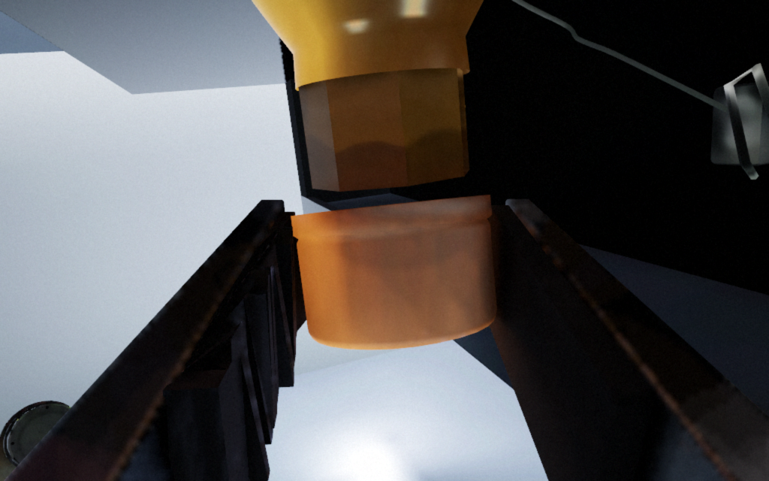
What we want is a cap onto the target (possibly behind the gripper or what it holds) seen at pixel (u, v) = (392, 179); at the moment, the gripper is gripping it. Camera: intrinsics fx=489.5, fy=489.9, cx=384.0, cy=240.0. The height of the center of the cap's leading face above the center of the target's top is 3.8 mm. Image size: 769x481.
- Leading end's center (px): (390, 205)
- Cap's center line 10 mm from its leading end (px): (396, 268)
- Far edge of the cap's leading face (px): (390, 206)
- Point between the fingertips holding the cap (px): (394, 256)
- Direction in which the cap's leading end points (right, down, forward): [-0.11, -0.99, -0.06]
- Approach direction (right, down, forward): [-0.10, -0.97, -0.22]
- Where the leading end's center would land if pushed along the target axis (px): (387, 181)
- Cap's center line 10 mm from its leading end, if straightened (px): (396, 266)
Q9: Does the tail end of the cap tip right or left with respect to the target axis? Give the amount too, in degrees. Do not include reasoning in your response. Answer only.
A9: 0 degrees
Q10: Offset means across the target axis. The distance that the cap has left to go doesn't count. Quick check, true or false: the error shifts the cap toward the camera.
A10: True
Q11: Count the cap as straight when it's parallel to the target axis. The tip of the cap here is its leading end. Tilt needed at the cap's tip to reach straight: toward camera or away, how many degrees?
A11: Toward, 10°
